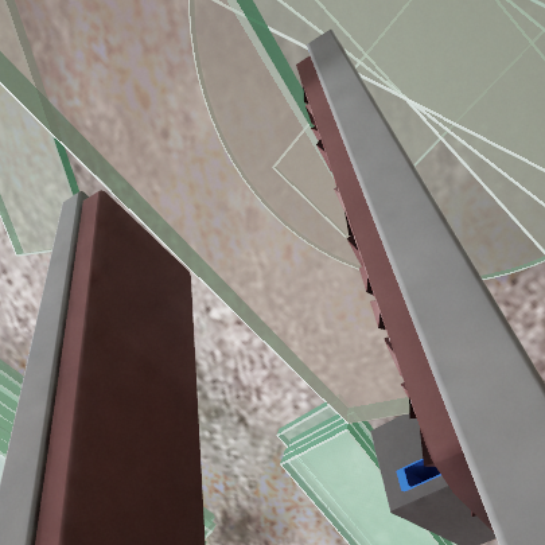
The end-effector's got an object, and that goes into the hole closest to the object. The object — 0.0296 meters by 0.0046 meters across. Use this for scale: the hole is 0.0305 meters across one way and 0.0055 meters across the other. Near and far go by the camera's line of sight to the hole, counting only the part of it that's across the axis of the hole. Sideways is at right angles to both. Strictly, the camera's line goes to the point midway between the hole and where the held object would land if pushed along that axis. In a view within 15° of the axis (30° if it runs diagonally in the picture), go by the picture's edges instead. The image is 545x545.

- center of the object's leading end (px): [406, 406]
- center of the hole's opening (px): [458, 454]
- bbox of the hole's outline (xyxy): [403, 418, 519, 488]
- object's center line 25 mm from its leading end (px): [362, 351]
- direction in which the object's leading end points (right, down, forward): [0.46, 0.50, 0.73]
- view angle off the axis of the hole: 30°
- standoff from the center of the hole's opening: 21.1 mm
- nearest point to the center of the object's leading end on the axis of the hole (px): [418, 424]
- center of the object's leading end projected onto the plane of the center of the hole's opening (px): [446, 436]

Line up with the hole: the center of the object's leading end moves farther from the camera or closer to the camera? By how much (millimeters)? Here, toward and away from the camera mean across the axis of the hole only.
5.7 mm closer

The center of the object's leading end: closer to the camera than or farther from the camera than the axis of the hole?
farther

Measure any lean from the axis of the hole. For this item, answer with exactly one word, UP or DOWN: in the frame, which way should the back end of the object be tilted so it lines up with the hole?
DOWN

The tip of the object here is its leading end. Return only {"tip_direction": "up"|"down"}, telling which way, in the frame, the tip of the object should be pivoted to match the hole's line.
{"tip_direction": "up"}

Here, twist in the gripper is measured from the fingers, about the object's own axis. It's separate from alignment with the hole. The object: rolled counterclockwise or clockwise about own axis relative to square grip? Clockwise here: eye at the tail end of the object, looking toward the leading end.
clockwise

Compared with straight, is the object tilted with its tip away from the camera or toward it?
It's tilted with its tip away from the camera.

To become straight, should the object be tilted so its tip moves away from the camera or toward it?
It should be tilted so its tip moves toward the camera.

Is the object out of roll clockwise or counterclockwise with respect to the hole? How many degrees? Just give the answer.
14° clockwise

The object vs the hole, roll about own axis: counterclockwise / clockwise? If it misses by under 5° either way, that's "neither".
clockwise
